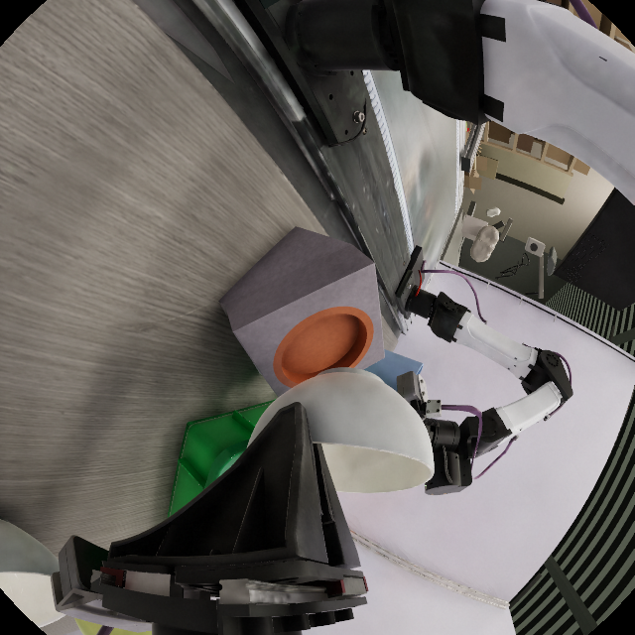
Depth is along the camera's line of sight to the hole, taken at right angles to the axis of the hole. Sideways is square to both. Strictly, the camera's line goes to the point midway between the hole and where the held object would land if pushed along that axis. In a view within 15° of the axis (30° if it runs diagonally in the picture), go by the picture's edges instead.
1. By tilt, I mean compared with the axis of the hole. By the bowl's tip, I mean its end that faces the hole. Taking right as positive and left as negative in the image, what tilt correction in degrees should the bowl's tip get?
-33°
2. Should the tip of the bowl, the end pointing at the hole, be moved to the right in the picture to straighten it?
No
